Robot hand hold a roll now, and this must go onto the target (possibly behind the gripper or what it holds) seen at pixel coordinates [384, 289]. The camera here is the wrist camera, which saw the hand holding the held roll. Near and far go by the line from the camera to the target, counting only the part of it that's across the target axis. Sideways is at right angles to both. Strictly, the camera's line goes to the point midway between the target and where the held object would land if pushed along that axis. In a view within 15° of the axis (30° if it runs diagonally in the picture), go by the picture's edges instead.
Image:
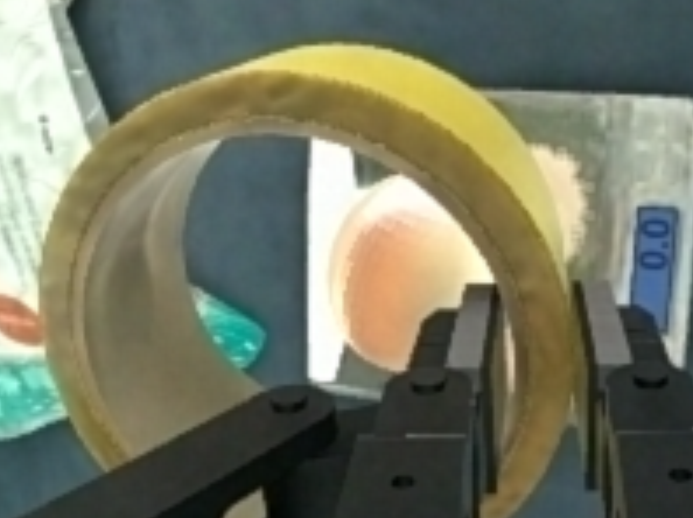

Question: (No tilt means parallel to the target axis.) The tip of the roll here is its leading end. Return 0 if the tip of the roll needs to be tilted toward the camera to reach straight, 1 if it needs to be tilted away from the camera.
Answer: 0
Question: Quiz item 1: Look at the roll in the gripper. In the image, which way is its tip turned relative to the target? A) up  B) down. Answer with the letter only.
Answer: A
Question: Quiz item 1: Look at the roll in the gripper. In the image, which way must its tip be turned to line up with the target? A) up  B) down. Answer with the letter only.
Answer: B
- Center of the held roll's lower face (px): (344, 264)
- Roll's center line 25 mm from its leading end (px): (319, 304)
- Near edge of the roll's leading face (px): (532, 152)
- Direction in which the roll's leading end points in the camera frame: [0.00, -0.23, 0.97]
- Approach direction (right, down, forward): [0.21, -0.11, 0.97]
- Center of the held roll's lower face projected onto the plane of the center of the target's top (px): (381, 246)
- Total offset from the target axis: 11.2 mm
